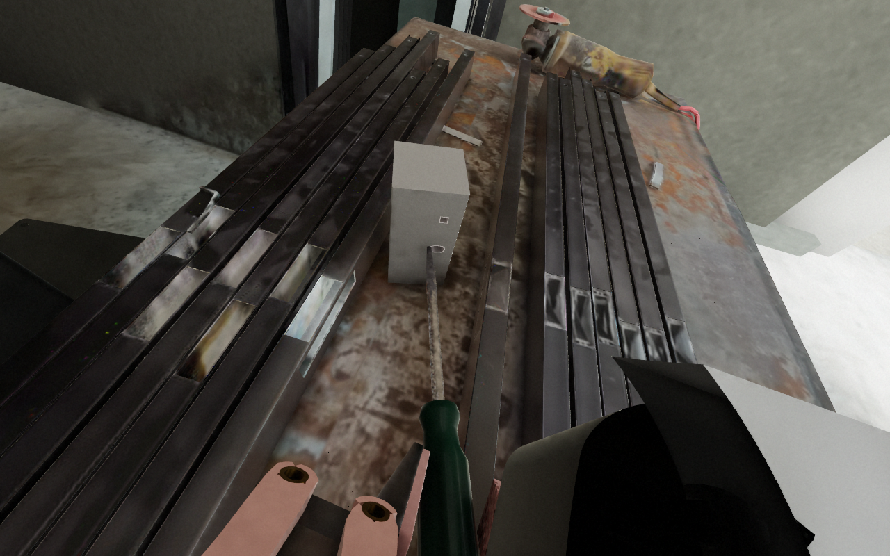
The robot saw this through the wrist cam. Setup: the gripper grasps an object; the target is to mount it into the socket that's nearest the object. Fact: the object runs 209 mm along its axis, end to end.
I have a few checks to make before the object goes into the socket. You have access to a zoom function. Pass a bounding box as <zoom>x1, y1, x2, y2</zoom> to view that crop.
<zoom>370, 200, 470, 300</zoom>
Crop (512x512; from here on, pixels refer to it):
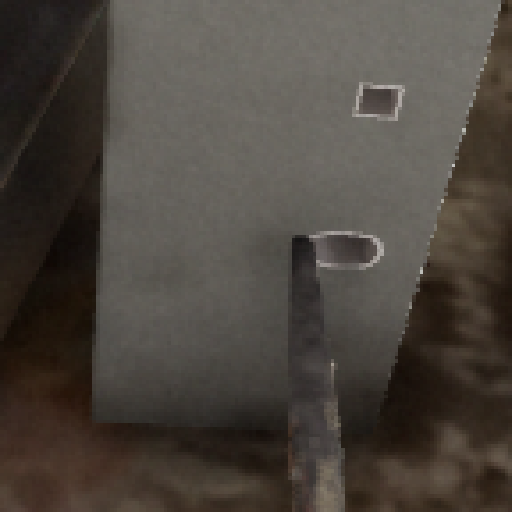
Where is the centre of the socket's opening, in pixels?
(344, 250)
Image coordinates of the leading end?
(302, 237)
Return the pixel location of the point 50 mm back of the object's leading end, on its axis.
(317, 474)
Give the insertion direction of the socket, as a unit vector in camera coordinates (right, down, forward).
[-0.06, -0.82, 0.57]
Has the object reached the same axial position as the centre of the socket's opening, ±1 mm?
Yes
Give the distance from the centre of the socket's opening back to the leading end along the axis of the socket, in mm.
0.7 mm
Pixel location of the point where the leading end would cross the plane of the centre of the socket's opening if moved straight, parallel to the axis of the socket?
(302, 234)
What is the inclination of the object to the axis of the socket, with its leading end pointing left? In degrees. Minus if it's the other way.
+1.0
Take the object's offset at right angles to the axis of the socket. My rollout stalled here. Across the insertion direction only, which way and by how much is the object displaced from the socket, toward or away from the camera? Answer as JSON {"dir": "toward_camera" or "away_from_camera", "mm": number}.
{"dir": "toward_camera", "mm": 4.2}
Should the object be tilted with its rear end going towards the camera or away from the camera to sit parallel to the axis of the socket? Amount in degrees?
Away, 12.7°
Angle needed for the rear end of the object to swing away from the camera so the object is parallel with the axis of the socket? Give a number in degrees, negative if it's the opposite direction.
+12.7
